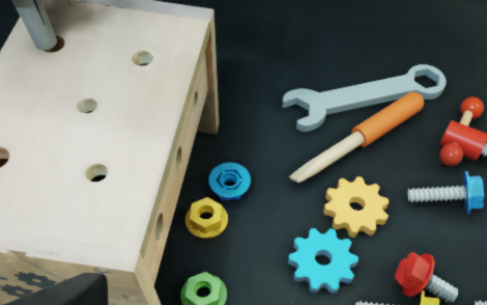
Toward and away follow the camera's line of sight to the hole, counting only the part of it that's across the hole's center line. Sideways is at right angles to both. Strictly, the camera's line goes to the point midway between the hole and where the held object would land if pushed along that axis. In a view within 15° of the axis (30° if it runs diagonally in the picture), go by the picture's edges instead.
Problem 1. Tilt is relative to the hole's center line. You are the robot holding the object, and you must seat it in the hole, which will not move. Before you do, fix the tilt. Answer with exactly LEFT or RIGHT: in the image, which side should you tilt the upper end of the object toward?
RIGHT

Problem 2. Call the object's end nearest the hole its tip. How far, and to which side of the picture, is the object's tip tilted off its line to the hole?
2° to the right

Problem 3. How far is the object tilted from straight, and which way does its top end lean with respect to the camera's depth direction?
4 degrees, top end away from the camera

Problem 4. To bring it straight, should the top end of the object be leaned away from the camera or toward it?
Lean it 4 degrees toward the camera.

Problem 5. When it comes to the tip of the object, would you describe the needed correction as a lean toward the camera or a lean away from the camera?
Away

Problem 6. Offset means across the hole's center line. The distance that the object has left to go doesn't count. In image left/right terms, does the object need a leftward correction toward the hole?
No
